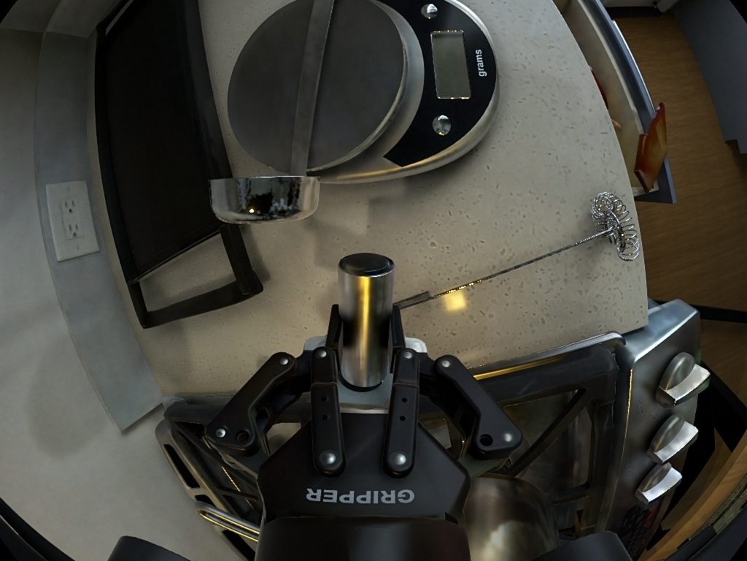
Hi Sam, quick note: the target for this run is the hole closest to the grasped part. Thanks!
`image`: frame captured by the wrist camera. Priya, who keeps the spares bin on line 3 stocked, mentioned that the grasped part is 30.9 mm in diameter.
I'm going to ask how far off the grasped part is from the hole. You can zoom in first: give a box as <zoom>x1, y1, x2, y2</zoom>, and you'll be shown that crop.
<zoom>270, 220, 510, 460</zoom>
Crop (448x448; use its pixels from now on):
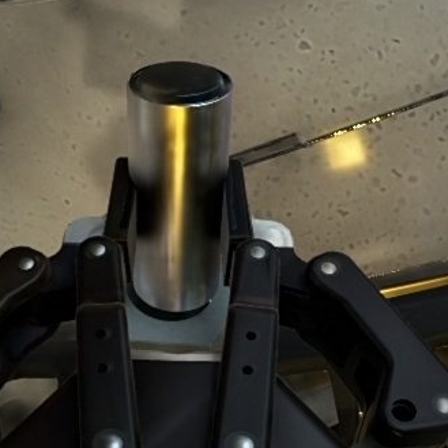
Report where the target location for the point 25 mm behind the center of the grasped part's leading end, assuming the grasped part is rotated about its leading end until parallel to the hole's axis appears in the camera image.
[181, 232]
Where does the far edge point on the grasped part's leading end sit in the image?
[179, 252]
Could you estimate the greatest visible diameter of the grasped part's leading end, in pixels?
85
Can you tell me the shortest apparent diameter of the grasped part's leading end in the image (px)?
59
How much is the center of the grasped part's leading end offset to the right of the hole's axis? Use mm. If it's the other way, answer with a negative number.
2.1
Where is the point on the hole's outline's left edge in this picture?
[126, 281]
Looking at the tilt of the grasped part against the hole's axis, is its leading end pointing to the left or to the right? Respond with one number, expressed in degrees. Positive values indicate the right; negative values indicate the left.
4
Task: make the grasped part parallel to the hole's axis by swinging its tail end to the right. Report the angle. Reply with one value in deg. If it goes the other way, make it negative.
4
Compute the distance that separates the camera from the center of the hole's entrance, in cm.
21.6 cm
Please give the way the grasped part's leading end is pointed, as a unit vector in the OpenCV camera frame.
[-0.03, 0.88, 0.47]
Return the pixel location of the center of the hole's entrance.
[169, 286]
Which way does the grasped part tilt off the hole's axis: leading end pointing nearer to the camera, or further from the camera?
nearer
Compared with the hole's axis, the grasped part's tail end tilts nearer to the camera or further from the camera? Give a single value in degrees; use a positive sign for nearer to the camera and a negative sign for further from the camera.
-5
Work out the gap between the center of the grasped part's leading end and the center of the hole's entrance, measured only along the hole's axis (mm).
3.8
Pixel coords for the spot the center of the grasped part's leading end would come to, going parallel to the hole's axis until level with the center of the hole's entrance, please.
[175, 287]
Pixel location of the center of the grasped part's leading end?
[176, 280]
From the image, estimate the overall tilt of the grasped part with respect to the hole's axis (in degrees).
6
